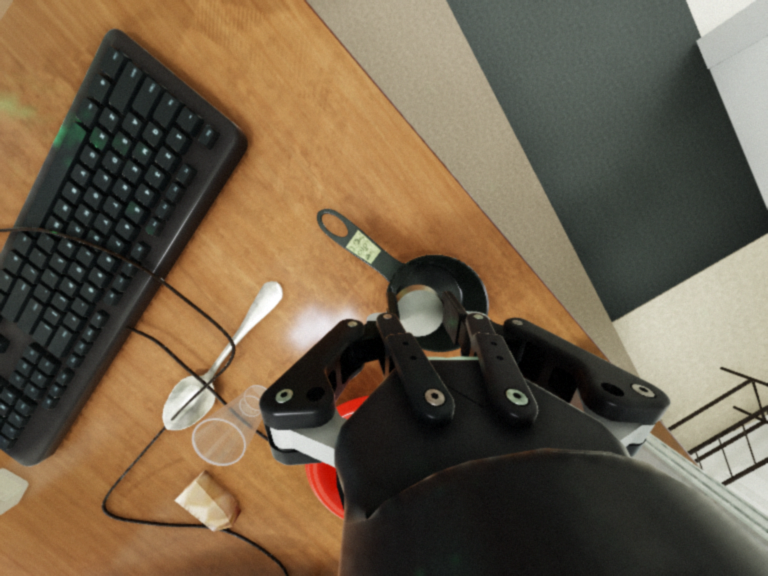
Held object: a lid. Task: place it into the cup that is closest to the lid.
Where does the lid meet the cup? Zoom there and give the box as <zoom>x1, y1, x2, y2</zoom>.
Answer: <zoom>320, 190, 560, 430</zoom>
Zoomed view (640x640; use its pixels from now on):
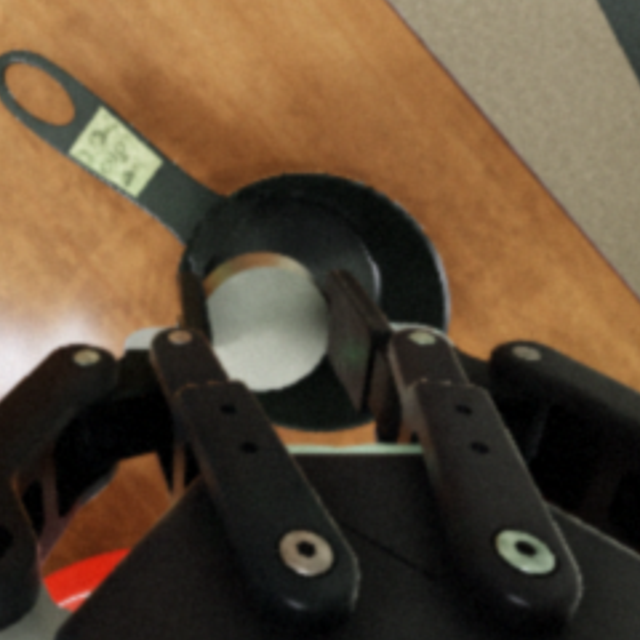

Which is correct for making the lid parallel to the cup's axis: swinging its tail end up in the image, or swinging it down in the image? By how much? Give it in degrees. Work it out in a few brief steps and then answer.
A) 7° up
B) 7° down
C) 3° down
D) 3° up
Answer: Leading end at (258, 315)
10 mm back along its center line: (264, 329)
If it were straight, that would be at (263, 325)
The difference has a component of 4.3 px down in the image
At about 3.57 px/mm, that's 4.3 / 3.57 = 1.2 mm
Its tail end leans asin(1.2 / 10) = 7° that way, so its leading end points up in the image
=> A

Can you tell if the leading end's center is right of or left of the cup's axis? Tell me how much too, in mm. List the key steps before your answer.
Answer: Leading end at (258, 315), cup at (312, 306)
Gap along the axis ≈ 18.2 mm
Pushed straight in, it lands at (251, 300)
Its miss has a component of 61.0 px left
Scale that way ≈ 3.17 px/mm
Offset = 61.0 / 3.17 = 19.2 mm
=> 19.2 mm left

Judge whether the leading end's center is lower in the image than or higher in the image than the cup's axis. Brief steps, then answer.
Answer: Leading end at (258, 315), cup at (312, 306)
Gap along the axis ≈ 18.2 mm
Pushed straight in, it lands at (251, 300)
Its miss has a component of 5.7 px up in the image
Scale that way ≈ 3.07 px/mm
Offset = 5.7 / 3.07 = 1.9 mm
=> higher
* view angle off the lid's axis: 24°
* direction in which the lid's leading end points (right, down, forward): [-0.02, -0.29, 0.96]
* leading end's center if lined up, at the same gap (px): (325, 322)
